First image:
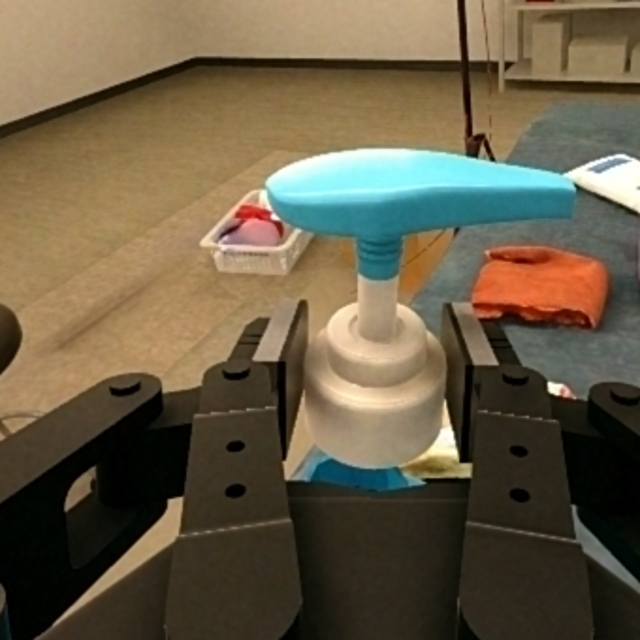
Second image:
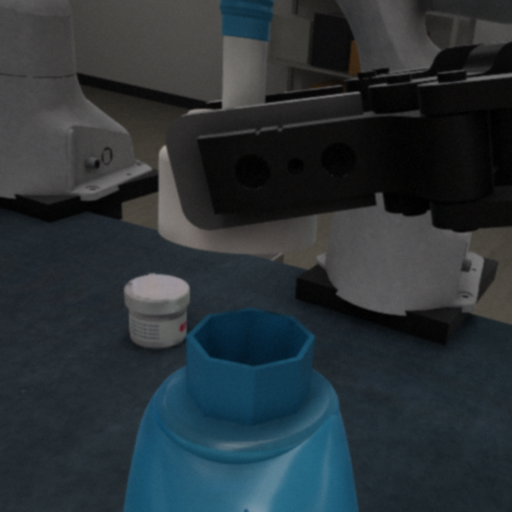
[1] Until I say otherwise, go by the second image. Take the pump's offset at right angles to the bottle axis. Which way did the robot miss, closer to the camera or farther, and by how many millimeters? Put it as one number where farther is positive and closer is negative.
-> +8 mm

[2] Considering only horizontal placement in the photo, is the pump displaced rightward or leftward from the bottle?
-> It's displaced leftward.

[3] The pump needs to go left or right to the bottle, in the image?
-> Right

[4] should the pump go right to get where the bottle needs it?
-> yes

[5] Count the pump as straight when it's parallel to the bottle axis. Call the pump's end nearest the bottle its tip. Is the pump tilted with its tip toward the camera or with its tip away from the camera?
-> It's tilted 7.3° with its tip toward the camera.

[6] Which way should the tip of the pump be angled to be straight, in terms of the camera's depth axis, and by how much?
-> Away from the camera, 7.3°
